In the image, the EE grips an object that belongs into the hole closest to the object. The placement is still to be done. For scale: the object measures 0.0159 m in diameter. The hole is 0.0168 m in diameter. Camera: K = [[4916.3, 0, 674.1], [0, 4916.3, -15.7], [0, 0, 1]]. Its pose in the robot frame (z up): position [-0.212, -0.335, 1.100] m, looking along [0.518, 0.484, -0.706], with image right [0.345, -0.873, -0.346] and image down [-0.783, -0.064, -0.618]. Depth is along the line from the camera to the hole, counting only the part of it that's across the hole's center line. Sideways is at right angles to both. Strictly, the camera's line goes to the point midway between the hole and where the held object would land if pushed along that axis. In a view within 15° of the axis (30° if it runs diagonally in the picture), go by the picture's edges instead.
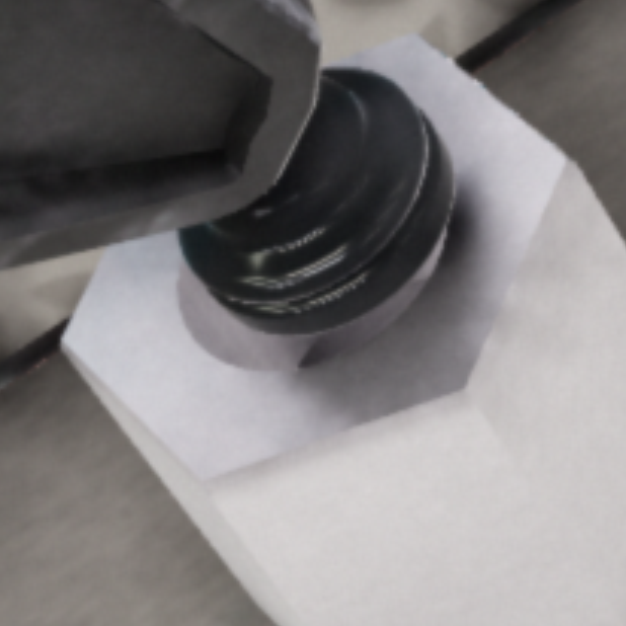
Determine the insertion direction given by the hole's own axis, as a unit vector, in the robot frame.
[0.00, 0.00, -1.00]
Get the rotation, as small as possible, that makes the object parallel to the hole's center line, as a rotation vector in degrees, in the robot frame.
[4, 2, 0]
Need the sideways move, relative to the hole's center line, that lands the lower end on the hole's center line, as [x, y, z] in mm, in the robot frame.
[-0.9, 2.0, 0.0]
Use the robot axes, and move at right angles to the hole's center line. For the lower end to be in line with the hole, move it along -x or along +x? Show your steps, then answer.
Move right ≈ -2.0 mm, along [0.77, -0.64, 0.00]
Move to the far side ≈ 1.0 mm, along [0.64, 0.77, 0.00]
x: -2.0 × 0.77 + 1.0 × 0.64 = -0.9 mm
So: -x
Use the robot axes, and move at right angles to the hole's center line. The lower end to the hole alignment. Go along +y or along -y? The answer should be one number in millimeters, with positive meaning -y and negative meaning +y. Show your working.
Move right ≈ -2.0 mm, along [0.77, -0.64, 0.00]
Move to the far side ≈ 1.0 mm, along [0.64, 0.77, 0.00]
y: -2.0 × -0.64 + 1.0 × 0.77 = 2.0 mm
So: -2.0
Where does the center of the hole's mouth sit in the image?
(311, 249)
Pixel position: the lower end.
(335, 224)
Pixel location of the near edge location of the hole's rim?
(371, 338)
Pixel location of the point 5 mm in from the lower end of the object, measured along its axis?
(293, 174)
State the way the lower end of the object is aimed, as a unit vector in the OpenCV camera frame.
[0.42, 0.59, 0.69]
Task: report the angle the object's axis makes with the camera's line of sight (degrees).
47 degrees
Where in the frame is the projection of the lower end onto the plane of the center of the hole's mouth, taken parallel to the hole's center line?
(346, 240)
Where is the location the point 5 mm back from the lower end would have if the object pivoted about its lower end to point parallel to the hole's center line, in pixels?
(300, 172)
